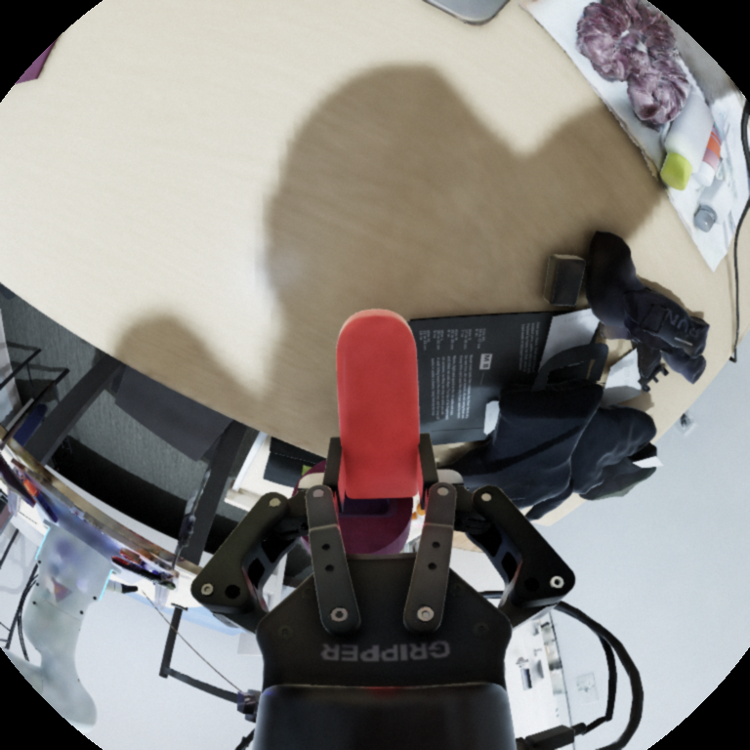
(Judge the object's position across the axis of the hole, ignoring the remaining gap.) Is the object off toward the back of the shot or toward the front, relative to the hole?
Toward the front
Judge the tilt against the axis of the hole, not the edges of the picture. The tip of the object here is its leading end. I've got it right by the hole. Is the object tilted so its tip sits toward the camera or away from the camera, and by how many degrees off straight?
Tip toward the camera, 7°
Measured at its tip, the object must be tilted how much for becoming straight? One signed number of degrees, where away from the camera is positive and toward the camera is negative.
+7°
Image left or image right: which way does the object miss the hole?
Image right
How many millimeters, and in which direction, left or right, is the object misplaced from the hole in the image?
19.6 mm, right
